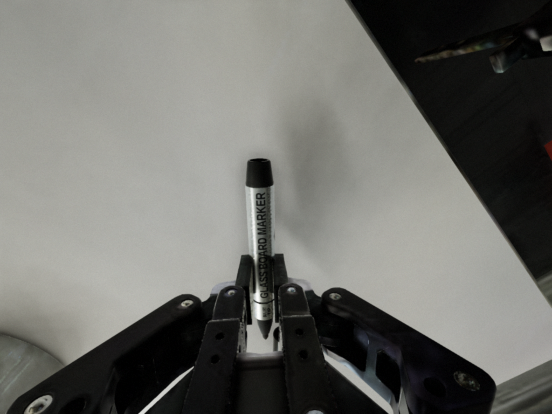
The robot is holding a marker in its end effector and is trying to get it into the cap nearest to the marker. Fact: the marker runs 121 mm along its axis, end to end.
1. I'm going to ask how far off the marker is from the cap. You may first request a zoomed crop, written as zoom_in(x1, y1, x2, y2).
zoom_in(170, 240, 320, 390)
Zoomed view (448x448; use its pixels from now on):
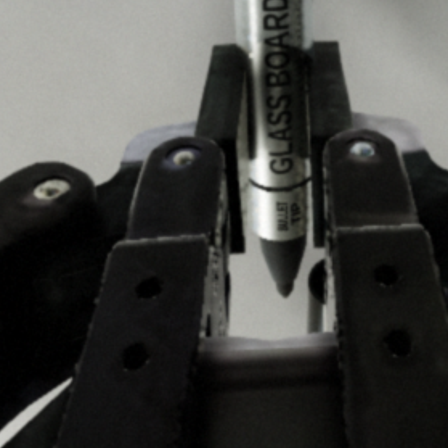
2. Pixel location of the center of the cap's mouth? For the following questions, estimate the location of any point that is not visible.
[337, 280]
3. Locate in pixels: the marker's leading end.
[285, 296]
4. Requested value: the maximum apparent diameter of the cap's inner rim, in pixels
52
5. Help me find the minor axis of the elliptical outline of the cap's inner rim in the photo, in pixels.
45
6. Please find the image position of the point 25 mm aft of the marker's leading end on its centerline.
[281, 208]
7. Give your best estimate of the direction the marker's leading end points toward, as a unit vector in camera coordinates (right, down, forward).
[0.01, 0.94, 0.35]
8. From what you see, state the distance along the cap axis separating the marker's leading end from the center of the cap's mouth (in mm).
17.7
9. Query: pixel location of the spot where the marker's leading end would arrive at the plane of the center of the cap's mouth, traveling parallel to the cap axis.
[287, 349]
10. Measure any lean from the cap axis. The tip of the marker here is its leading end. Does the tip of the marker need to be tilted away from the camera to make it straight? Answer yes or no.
yes
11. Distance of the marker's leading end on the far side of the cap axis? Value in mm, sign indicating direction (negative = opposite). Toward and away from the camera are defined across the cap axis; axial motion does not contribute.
-18.3
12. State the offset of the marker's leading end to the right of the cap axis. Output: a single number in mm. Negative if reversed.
-12.8
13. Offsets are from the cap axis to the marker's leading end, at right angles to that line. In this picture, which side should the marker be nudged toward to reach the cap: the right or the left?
It should be nudged toward the right.
